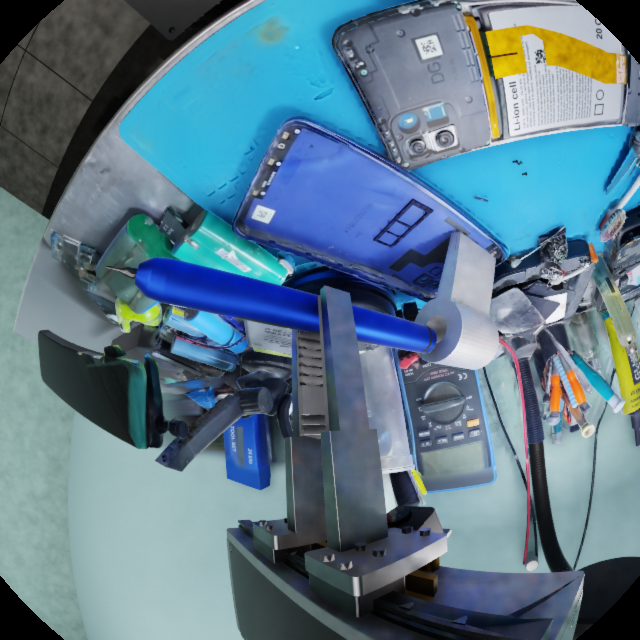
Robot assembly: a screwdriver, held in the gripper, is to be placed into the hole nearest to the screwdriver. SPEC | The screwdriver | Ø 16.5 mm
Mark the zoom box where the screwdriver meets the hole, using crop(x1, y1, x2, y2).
crop(330, 280, 470, 420)
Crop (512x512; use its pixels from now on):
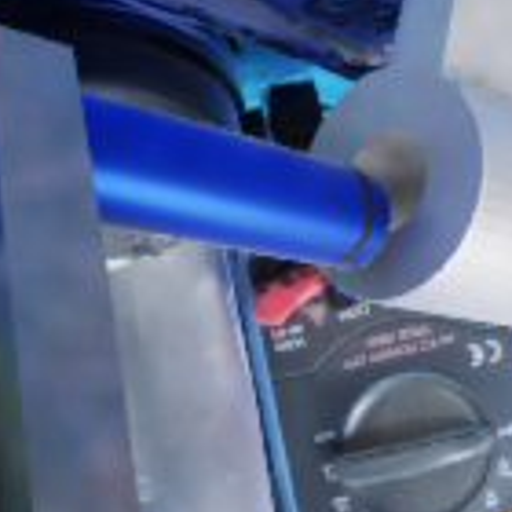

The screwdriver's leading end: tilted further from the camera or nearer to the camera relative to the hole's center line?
further
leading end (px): (356, 220)
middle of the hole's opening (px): (385, 180)
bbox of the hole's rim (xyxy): [347, 129, 426, 232]
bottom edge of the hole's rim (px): (372, 231)
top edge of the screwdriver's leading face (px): (368, 172)
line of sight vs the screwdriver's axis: 38°
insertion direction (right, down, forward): [0.88, 0.21, 0.44]
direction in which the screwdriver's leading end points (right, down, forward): [0.85, 0.19, 0.49]
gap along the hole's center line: 3 mm
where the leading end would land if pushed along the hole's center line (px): (368, 223)
